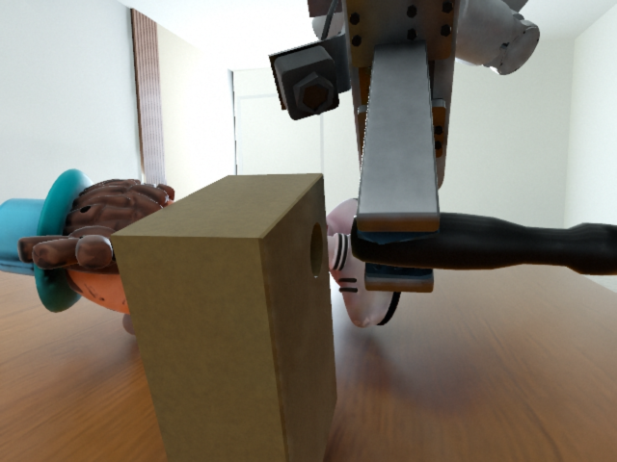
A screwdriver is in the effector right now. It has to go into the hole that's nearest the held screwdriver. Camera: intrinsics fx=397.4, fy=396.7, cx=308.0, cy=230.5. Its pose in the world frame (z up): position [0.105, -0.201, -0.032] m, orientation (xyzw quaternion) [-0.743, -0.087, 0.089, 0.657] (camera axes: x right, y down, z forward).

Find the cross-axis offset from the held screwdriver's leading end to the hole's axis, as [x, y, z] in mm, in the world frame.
[0.0, 1.1, -4.6]
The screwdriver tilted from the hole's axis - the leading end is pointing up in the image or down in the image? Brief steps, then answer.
Leading end at (350, 235)
50 mm back along its center line: (549, 246)
If it were straight, that would be at (547, 238)
The difference has a component of 8.1 px down in the image
At about 3.98 px/mm, that's 8.1 / 3.98 = 2.0 mm
Its rear end leans asin(2.0 / 50) = 2° that way, so its leading end points up in the image
Answer: up
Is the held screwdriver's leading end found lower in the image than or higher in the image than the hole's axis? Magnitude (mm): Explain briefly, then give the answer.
Leading end at (350, 235), hole at (316, 249)
Gap along the axis ≈ 10.2 mm
Pushed straight in, it lands at (315, 234)
Its miss has a component of 15.1 px up in the image
Scale that way ≈ 3.42 px/mm
Offset = 15.1 / 3.42 = 4.4 mm
Answer: 4.4 mm higher
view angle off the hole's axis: 77 degrees
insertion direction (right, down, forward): [-0.97, -0.01, 0.25]
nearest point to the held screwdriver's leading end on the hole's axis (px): (351, 250)
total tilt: 3 degrees
